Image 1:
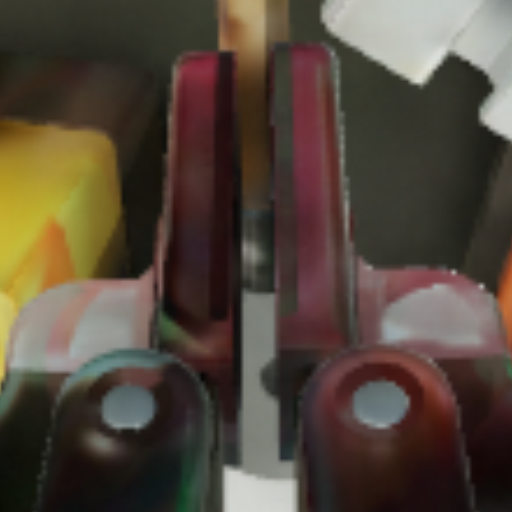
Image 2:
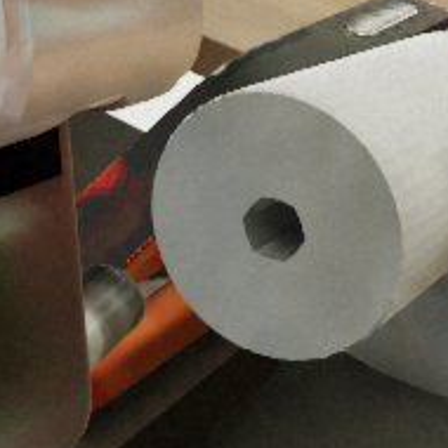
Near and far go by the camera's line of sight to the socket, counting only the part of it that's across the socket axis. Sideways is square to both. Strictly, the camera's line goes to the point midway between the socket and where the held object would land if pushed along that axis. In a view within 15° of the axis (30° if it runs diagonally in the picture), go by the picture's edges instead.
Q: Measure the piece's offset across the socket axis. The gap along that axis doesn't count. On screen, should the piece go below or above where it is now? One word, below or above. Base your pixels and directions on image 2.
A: below

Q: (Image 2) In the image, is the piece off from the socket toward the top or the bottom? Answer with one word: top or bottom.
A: top

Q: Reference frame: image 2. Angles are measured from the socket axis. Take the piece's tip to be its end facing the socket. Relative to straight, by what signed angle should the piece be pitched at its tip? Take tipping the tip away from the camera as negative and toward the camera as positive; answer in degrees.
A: -7°

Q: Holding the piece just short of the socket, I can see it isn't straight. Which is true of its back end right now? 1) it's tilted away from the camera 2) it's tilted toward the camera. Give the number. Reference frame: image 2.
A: 1

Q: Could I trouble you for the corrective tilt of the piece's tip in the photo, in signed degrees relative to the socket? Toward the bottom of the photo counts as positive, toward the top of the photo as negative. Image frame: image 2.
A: +12°

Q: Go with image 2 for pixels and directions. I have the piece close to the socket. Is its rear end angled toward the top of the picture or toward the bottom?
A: Bottom

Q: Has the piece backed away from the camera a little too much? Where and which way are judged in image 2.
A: No

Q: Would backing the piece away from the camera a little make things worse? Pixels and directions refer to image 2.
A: No
